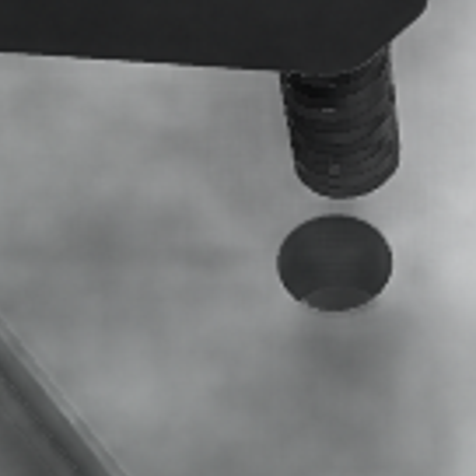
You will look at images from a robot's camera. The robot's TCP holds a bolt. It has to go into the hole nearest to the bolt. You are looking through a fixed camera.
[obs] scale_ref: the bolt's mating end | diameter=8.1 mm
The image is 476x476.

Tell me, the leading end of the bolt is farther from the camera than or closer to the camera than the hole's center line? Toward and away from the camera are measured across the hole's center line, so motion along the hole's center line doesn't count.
farther
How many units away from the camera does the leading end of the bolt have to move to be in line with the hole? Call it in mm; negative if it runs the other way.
-3.1
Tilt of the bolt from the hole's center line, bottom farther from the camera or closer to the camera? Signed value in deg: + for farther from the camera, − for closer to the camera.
-1
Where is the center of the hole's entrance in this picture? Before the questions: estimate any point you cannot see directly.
(334, 261)
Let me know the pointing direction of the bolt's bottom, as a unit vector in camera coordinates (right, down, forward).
[0.11, 0.68, 0.73]
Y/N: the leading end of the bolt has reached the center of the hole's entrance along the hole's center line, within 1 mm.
no
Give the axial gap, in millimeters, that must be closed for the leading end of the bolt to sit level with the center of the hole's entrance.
9.1 mm
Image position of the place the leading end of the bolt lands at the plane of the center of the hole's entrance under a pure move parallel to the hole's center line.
(350, 228)
